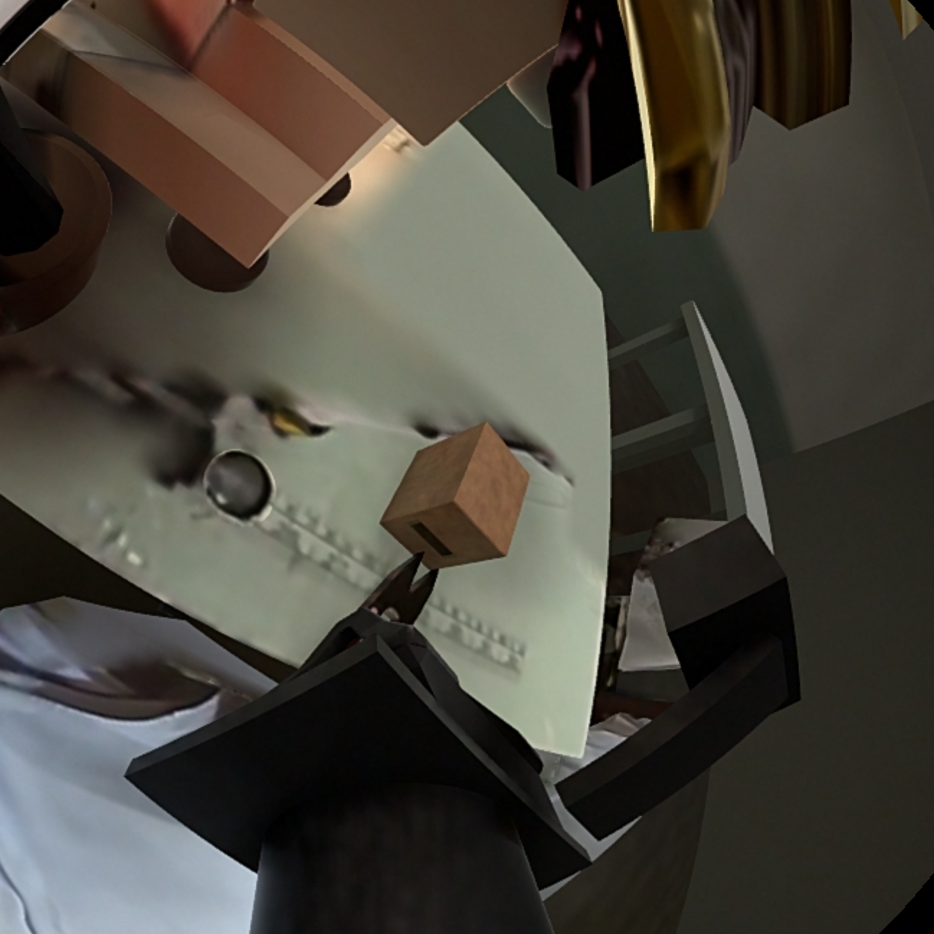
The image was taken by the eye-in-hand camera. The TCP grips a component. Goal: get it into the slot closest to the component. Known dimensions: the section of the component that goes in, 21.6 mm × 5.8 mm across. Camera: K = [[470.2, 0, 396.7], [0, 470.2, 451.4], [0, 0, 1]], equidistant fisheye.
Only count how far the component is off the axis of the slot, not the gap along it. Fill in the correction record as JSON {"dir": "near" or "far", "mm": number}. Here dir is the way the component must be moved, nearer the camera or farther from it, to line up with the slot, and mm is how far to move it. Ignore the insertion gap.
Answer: {"dir": "near", "mm": 12.7}
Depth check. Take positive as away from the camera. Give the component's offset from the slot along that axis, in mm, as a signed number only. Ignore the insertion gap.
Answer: +12.7
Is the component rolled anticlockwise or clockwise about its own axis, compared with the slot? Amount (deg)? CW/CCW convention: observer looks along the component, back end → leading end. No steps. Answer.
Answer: 3 deg anticlockwise
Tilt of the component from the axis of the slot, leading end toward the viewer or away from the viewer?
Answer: Away
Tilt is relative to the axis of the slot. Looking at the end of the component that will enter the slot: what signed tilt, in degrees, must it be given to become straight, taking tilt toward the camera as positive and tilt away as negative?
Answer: 3°
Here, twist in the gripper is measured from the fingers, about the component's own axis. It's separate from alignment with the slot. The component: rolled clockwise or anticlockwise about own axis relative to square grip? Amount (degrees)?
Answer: 2 deg anticlockwise
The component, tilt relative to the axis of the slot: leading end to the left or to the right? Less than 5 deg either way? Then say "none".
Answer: Right
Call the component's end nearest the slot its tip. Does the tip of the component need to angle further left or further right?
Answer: Further left
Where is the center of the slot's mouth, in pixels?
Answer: (432, 540)
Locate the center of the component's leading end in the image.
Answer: (428, 560)
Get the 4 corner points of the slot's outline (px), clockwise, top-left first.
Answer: (410, 525), (420, 522), (453, 554), (442, 556)
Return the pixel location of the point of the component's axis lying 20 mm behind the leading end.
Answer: (405, 592)
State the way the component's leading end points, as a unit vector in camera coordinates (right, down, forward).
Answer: [0.54, -0.55, 0.64]
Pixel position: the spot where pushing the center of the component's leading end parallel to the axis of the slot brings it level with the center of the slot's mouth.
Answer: (430, 555)
